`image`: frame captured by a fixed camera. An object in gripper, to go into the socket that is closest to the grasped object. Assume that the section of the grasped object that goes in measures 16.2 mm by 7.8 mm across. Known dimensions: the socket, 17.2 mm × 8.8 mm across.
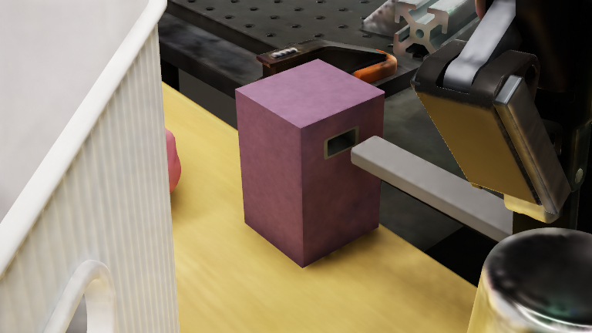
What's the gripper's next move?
Tilt the object's back end 5.5 degrees closer to the camera, pivoting on its leading end. Turn it 4.9 degrees clockwise, as seen from its back end. Shift the object 2.3 mm down in the image and 1.2 mm closer to the camera. Then guide it straight in.
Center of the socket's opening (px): (341, 142)
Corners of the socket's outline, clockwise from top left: (327, 140), (355, 128), (355, 144), (327, 157)
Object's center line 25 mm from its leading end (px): (404, 170)
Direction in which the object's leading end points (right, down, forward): [-0.70, -0.41, 0.59]
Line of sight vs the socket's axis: 50.3 degrees
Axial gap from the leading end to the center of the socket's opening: 10.4 mm
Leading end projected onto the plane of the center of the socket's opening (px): (345, 139)
